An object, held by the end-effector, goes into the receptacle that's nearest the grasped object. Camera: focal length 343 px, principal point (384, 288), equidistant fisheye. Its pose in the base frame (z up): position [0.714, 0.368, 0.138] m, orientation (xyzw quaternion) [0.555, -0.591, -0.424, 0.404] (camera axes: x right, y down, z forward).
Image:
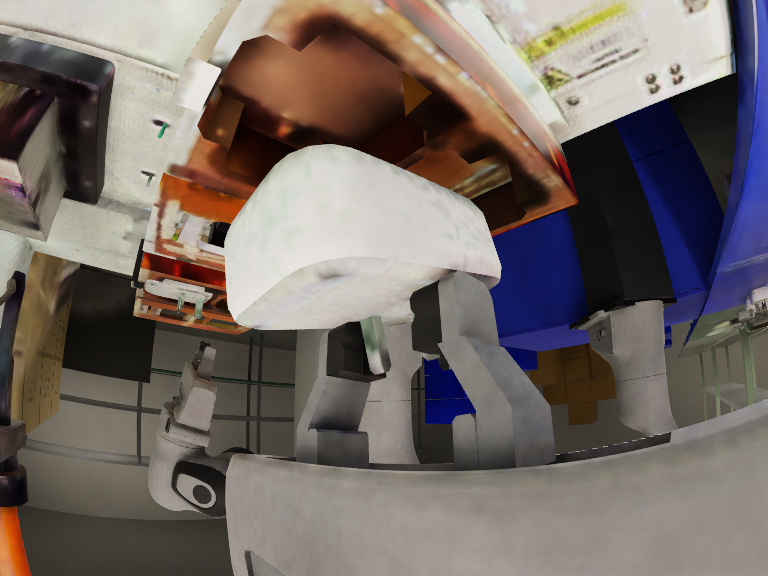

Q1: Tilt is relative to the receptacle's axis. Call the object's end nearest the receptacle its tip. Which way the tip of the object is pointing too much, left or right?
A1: It points too much to the left.

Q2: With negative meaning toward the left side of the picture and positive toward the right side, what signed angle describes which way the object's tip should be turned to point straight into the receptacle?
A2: +12°

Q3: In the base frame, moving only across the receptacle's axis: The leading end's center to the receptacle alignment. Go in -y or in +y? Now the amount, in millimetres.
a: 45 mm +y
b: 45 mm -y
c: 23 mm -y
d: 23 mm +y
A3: d

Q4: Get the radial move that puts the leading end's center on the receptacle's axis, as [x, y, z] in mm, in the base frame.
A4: [-3.0, 22.5, 0.0]

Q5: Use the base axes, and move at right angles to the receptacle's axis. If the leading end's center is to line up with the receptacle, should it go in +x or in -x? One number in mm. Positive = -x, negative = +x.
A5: +3

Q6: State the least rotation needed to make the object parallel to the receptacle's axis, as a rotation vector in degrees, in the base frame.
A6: [-12, 3, 0]

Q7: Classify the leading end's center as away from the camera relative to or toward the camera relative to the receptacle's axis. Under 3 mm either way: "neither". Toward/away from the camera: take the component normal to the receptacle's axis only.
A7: toward

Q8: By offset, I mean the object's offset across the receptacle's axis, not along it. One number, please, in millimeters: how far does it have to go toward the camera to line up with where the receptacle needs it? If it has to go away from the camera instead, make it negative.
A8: -8 mm

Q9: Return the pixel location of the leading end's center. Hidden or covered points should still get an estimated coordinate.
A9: (360, 216)

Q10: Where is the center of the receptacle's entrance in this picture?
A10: (309, 129)

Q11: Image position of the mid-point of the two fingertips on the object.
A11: (395, 306)

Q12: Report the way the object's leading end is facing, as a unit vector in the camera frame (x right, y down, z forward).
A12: [-0.21, -0.94, 0.28]

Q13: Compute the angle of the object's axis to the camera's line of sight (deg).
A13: 62

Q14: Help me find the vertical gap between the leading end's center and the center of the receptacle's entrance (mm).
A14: 45

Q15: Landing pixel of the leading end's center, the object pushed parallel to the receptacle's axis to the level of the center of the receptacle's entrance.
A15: (363, 119)
